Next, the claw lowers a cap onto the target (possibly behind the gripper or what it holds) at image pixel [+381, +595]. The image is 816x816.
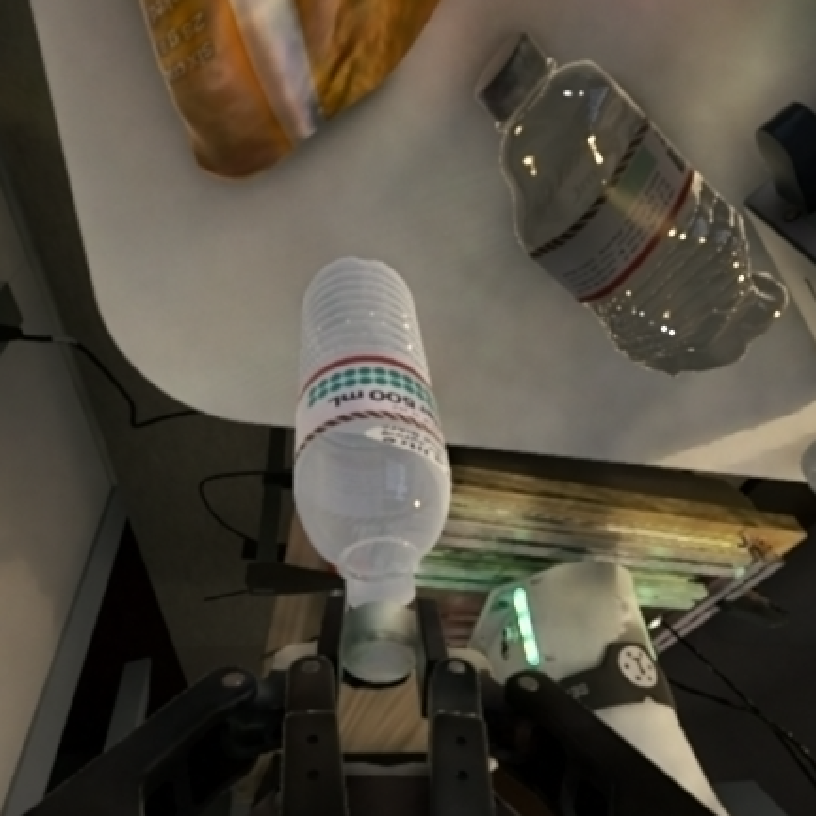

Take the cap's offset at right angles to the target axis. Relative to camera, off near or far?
Far

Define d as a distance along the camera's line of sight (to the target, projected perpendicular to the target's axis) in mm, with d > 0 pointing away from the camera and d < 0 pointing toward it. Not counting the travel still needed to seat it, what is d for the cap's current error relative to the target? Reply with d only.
9.9

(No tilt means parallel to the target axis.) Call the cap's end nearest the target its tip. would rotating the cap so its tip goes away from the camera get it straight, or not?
no

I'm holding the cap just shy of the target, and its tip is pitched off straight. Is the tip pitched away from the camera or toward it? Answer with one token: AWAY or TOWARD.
AWAY

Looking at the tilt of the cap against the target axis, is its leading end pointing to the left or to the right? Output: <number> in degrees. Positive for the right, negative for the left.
5

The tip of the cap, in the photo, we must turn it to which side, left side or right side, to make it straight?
left
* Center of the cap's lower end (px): (381, 627)
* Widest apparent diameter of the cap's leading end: 77 px
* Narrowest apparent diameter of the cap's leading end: 50 px
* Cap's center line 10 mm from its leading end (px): (380, 650)
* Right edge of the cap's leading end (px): (420, 626)
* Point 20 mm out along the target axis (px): (385, 649)
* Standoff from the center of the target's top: 6.8 mm
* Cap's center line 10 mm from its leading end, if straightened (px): (383, 653)
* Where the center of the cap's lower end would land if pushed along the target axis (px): (380, 609)
